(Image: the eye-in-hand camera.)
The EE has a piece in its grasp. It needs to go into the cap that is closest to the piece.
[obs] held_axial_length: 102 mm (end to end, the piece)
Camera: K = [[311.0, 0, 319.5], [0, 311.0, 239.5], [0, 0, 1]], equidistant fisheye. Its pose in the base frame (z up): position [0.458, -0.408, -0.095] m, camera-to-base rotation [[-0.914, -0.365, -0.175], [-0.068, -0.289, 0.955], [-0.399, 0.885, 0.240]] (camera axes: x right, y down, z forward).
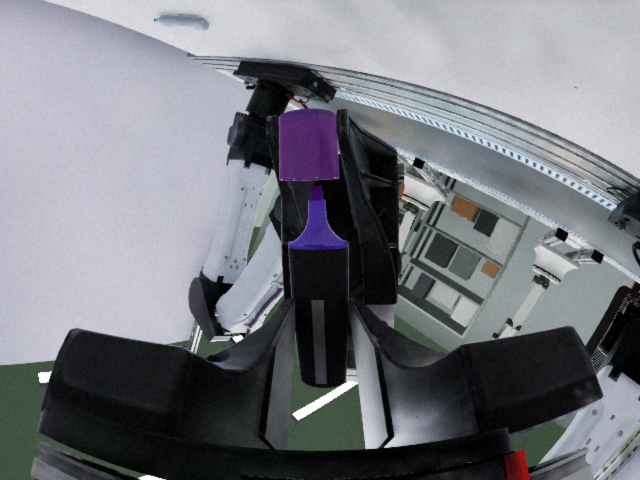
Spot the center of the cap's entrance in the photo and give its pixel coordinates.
(309, 179)
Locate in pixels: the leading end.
(316, 185)
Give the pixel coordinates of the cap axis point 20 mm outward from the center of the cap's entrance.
(310, 223)
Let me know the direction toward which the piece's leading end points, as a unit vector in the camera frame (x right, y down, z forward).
[-0.03, -0.99, -0.16]
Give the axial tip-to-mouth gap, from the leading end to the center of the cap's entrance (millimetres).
3 mm
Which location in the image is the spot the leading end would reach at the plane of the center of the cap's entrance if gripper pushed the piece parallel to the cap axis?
(316, 178)
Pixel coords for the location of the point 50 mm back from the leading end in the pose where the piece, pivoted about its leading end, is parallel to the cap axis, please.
(319, 293)
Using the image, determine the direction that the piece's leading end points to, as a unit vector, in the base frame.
[0.42, 0.14, -0.90]
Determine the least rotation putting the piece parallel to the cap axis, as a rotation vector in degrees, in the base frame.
[2, 0, 1]
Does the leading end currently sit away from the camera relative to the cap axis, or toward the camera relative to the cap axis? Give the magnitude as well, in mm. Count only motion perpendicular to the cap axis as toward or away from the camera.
Can't tell exactly from this view: probably between 13 mm toward and 11 mm away. A closer look or another angle would help.
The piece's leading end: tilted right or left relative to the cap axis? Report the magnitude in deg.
0 degrees
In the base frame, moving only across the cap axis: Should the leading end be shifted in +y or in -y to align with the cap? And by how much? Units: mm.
Unclear from this view: somewhere between 7 mm -y and 16 mm +y. I'd look again from closer, or from another side.
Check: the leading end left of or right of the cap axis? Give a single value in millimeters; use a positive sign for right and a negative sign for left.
3
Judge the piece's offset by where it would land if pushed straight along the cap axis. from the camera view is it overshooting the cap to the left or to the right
to the right
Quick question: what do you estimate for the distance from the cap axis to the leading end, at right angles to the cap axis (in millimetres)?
3 mm
